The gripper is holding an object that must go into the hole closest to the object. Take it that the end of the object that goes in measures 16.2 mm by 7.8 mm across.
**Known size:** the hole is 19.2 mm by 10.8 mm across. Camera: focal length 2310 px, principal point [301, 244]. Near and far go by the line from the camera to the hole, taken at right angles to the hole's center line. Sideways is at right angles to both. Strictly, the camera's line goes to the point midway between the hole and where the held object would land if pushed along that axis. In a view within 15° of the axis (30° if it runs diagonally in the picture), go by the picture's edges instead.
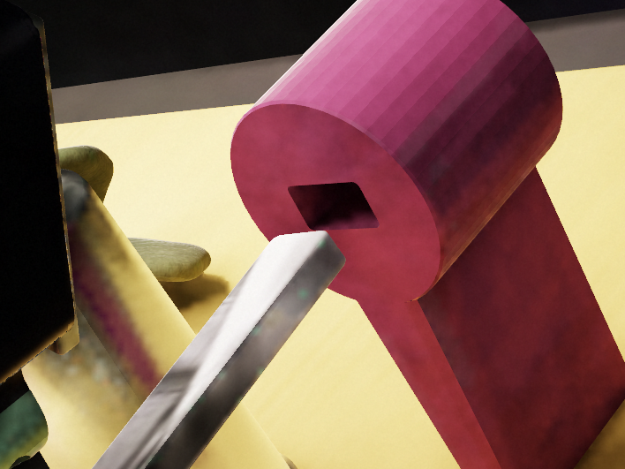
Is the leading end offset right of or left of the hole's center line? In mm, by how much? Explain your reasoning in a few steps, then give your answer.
Leading end at [312, 244], hole at [333, 206]
Gap along the axis ≈ 10.1 mm
Pushed straight in, it lands at [342, 212]
Its miss has a component of 10.6 px right
Scale that way ≈ 5.23 px/mm
Offset = 10.6 / 5.23 = 2.0 mm
Final answer: 2.0 mm right

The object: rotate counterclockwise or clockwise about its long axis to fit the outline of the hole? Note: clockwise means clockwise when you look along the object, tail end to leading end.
Clockwise

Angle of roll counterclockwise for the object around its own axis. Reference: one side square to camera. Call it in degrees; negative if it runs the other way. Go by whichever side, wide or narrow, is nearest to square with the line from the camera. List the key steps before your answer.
Across its leading end, its midline runs from [301, 229] to [323, 260]
Square to the camera, that would run from [296, 232] to [329, 257]
So it's rolled about 27° clockwise
Final answer: -27

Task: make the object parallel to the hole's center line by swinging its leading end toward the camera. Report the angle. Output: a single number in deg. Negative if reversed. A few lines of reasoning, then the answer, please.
If it were straight, the object would be seen about 55° from end-on
It's seen about 56° from end-on
Its tail end leans 56 - 55 = 1° away from the camera, so its leading end points toward the camera
Final answer: -1

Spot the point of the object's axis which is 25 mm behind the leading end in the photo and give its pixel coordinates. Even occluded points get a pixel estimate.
[243, 334]

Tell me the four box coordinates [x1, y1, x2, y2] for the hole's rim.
[285, 181, 381, 230]

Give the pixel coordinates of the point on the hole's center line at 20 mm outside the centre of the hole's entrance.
[274, 270]

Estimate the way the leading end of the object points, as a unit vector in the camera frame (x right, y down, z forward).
[0.51, -0.65, 0.56]

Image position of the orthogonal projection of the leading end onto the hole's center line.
[303, 238]

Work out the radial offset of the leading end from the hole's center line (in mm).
2.1
